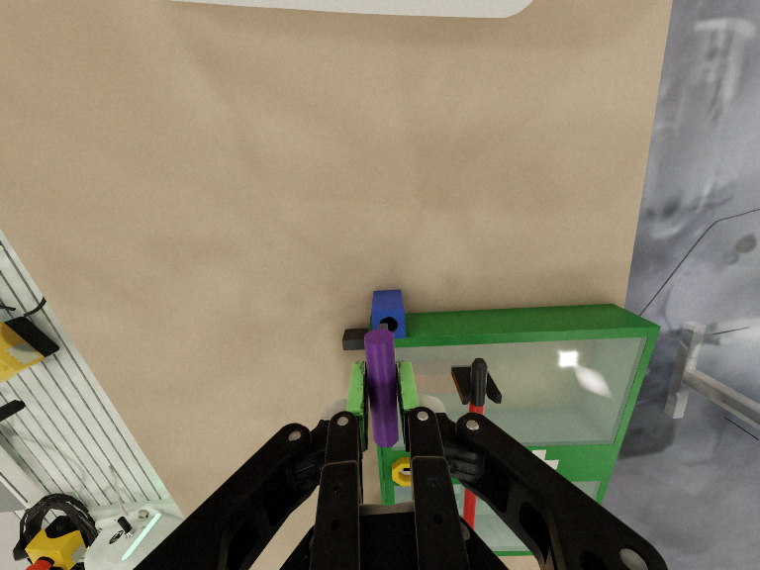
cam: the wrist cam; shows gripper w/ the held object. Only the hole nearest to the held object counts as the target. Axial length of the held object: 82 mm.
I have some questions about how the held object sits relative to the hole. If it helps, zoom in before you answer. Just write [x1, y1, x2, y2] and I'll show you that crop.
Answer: [350, 280, 450, 380]
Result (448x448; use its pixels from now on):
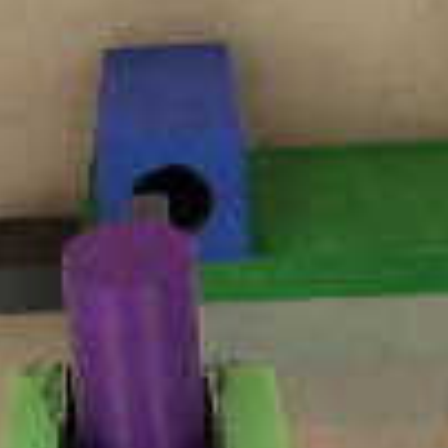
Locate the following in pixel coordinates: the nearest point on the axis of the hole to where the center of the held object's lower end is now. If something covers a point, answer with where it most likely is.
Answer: (172, 221)
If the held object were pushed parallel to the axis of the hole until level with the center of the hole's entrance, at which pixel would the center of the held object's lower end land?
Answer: (147, 189)
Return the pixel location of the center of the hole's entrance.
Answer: (171, 202)
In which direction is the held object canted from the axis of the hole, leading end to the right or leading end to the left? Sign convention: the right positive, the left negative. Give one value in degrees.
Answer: 0
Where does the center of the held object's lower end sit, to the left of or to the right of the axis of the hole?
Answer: left
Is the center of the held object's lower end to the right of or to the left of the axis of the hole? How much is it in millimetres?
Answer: left, 5 mm
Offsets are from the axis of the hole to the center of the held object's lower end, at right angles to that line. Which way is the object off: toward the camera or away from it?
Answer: Toward the camera, 3 mm.
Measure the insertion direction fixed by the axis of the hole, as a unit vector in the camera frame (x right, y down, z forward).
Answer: [0.02, -0.33, 0.94]
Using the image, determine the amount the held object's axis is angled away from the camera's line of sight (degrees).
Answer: 28 degrees
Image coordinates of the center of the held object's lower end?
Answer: (146, 208)
